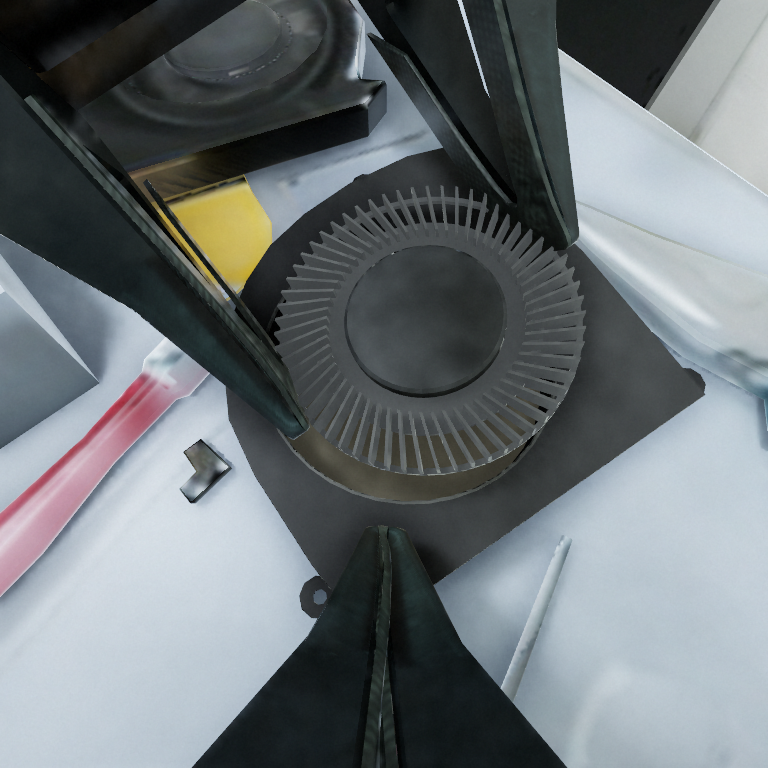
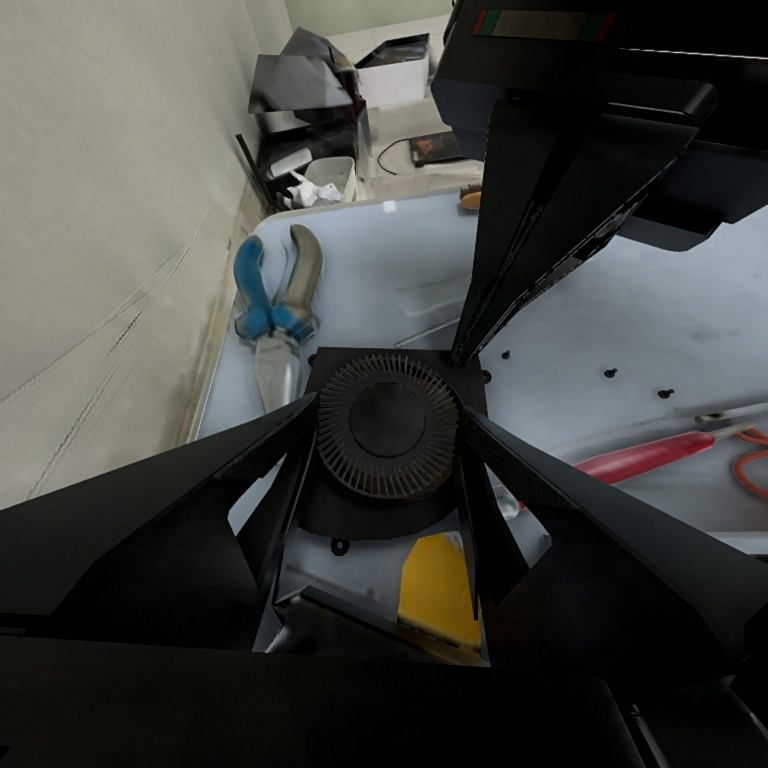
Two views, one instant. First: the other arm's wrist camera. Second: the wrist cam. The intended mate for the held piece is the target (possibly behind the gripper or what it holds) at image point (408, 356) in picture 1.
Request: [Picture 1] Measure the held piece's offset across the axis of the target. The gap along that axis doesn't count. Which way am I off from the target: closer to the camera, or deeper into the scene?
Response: Deeper into the scene.
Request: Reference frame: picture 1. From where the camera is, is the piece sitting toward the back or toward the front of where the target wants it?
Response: back
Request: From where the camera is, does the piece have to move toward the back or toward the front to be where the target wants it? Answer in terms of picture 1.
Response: front
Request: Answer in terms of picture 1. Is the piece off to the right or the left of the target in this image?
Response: The right
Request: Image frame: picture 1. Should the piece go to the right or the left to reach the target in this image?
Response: The left
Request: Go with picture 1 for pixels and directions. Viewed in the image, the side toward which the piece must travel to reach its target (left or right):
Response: Left
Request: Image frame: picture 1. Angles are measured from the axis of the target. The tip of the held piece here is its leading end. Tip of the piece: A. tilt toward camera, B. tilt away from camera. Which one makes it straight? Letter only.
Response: A
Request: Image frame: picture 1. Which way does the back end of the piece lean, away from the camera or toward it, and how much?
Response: Toward the camera, 5 degrees.
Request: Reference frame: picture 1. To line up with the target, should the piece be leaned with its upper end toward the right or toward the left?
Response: Its upper end should be leaned toward the right.
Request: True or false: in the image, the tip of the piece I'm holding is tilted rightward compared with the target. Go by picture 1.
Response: True
